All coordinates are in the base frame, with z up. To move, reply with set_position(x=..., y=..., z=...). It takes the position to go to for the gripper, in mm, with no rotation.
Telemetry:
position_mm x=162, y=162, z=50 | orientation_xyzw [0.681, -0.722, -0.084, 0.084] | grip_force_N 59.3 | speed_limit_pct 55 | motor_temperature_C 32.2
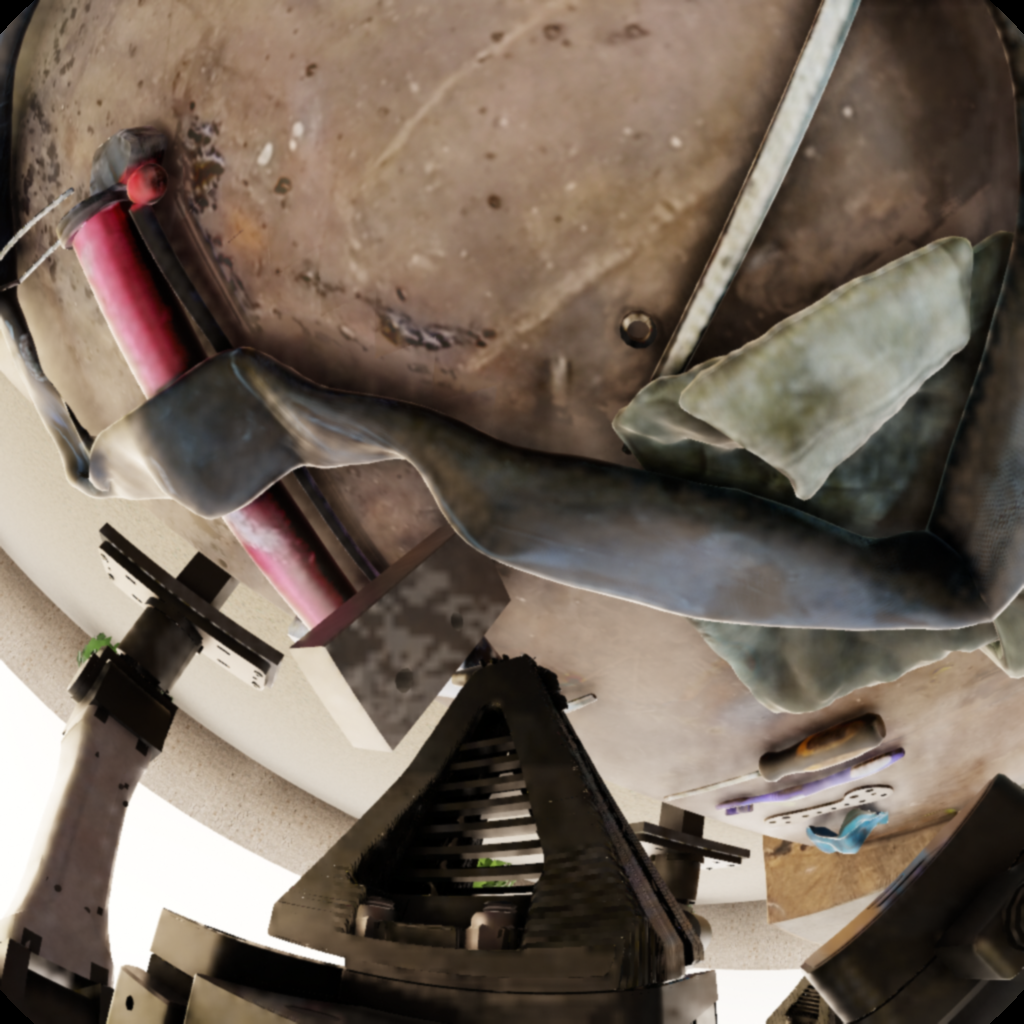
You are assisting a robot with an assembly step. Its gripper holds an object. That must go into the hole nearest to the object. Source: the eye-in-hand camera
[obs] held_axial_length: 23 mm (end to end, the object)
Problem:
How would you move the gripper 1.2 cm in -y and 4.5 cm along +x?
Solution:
set_position(x=207, y=150, z=50)

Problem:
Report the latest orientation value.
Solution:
[0.681, -0.722, -0.084, 0.084]
